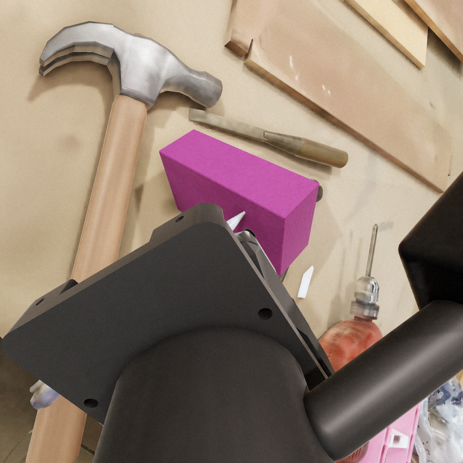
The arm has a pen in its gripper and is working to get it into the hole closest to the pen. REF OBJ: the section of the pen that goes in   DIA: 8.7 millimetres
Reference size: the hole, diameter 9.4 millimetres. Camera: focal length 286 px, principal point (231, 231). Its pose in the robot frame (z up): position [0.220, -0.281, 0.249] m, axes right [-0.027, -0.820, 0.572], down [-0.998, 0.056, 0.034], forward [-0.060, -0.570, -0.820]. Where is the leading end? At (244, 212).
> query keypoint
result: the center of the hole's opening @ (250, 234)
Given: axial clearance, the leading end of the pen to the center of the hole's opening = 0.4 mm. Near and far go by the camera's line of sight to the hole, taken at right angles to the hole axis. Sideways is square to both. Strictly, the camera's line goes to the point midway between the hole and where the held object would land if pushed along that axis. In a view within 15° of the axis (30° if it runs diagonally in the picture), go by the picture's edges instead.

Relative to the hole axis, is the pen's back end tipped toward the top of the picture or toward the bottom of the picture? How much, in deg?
1° down
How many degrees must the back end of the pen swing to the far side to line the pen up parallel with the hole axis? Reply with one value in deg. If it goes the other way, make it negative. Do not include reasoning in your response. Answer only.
-5
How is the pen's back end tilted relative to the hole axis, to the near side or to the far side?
far side
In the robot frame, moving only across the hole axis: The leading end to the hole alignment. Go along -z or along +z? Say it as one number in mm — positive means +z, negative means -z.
-8.6
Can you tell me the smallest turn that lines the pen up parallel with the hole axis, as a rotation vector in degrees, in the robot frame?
[3, 2, -3]
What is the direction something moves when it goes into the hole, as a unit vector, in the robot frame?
[0.56, -0.83, 0.00]
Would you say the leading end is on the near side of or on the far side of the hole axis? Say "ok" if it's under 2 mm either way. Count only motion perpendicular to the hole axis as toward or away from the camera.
near side
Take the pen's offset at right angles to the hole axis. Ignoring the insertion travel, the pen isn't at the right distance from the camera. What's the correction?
Move it farther from the camera.
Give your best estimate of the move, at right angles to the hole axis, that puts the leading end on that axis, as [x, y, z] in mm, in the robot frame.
[-15.8, -10.6, -8.6]
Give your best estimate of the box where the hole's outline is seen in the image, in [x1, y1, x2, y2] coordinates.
[245, 228, 255, 239]
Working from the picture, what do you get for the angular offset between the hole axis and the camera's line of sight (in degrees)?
62
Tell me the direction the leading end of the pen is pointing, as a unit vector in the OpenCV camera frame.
[0.68, -0.64, 0.36]
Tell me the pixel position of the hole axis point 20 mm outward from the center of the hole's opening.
(231, 252)
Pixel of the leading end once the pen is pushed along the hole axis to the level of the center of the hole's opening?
(245, 211)
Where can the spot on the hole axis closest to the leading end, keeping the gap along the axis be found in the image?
(249, 234)
